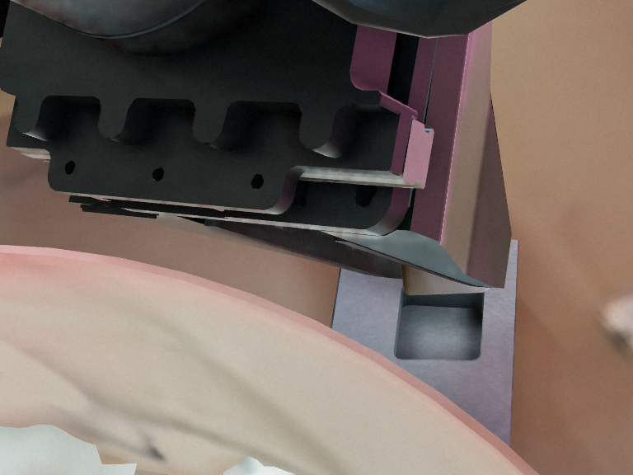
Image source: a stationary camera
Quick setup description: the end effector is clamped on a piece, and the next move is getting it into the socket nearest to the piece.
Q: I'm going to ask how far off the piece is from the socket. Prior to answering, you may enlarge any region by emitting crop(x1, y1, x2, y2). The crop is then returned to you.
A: crop(350, 180, 550, 380)
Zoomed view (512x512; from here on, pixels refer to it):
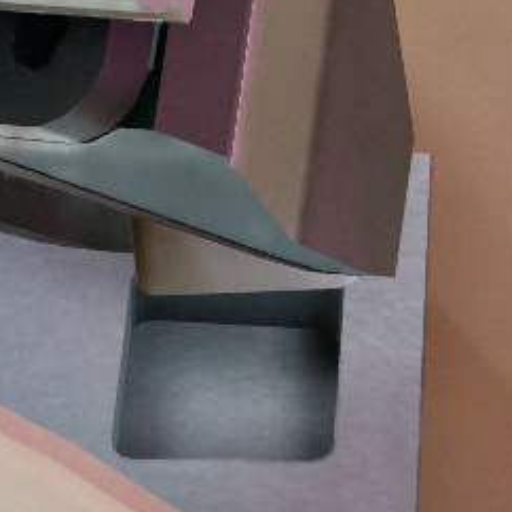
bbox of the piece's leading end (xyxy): [134, 104, 369, 301]

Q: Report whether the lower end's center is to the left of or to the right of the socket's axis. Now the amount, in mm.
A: right, 1.5 mm

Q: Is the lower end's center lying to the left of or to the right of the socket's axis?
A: right
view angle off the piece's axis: 41°
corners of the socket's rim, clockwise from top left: (131, 257), (345, 273), (333, 473), (109, 455)
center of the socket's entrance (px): (229, 363)
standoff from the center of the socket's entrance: 19.6 mm

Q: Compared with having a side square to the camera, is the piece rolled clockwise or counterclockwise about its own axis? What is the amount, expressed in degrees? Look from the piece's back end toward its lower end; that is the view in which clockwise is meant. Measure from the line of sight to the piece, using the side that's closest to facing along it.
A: clockwise, 6°
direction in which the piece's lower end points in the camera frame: [0.12, 0.66, 0.74]
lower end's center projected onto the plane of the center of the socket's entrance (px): (246, 333)

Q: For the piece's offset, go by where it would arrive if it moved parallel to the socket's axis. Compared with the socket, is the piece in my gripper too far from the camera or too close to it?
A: It's too far from the camera.

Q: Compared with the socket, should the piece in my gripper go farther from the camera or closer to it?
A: It should go closer to the camera.
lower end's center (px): (253, 199)

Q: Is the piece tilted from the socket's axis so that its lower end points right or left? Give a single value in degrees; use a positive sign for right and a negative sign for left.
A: +4

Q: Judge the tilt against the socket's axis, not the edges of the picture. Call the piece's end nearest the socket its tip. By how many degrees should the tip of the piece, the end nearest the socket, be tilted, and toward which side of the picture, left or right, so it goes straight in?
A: 4° to the left

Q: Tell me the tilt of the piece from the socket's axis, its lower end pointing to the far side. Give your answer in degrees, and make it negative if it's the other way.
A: -1
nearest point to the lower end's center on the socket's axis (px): (235, 230)
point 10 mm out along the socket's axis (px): (232, 297)
